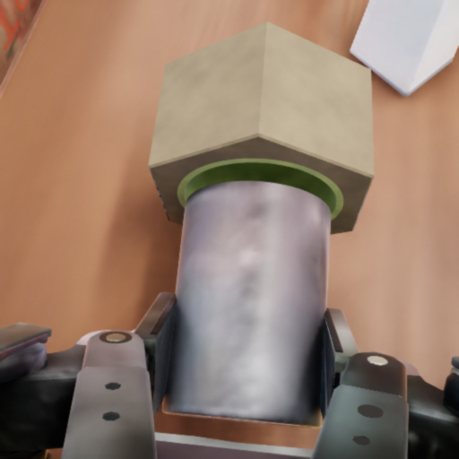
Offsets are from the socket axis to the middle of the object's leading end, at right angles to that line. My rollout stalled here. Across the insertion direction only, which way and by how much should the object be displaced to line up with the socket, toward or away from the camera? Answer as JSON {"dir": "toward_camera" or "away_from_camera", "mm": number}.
{"dir": "toward_camera", "mm": 3}
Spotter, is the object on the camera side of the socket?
No
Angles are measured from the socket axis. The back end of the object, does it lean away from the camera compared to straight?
Yes
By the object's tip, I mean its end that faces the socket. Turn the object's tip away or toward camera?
away
